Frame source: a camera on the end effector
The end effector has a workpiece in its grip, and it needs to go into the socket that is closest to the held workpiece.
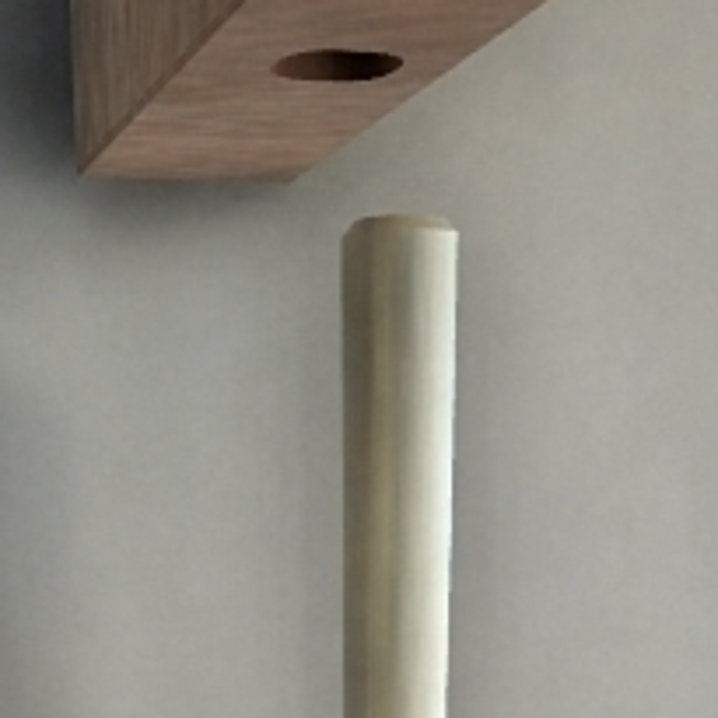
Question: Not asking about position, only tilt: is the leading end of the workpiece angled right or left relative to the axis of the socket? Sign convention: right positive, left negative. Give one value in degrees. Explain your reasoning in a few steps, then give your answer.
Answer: Leading end at (398, 219)
20 mm back along its center line: (397, 570)
If it were straight, that would be at (397, 570)
The difference has a component of 0.3 px right
At about 15.9 px/mm, that's 0.3 / 15.9 = 0.0 mm
Its back end leans asin(0.0 / 20) = 0° that way
=> 0

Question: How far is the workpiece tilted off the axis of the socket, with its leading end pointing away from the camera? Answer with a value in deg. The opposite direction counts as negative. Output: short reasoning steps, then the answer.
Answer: If it were straight, the workpiece would be seen about 81° from end-on
It's seen about 85° from end-on
Its back end leans 85 - 81 = 4° away from the camera, so its leading end points towards the camera
=> -4

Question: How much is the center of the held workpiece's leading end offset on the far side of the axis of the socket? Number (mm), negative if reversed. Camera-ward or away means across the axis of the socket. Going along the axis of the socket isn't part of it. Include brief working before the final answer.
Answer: Leading end at (398, 219), socket at (336, 66)
Gap along the axis ≈ 7.5 mm
Pushed straight in, it lands at (398, 79)
Its miss has a component of 15.0 px away from the camera
Scale that way ≈ 4.08 px/mm
Offset = 15.0 / 4.08 = 3.7 mm
=> +3.7

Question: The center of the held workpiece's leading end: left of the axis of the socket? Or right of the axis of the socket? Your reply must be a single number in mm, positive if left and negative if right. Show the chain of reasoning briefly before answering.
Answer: Leading end at (398, 219), socket at (336, 66)
Gap along the axis ≈ 7.5 mm
Pushed straight in, it lands at (398, 79)
Its miss has a component of 62.2 px right
Scale that way ≈ 17.12 px/mm
Offset = 62.2 / 17.12 = 3.6 mm
=> -3.6

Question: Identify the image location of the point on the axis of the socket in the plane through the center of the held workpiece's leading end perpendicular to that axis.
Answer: (337, 210)

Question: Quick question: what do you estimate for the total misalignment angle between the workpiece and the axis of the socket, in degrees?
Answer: 4
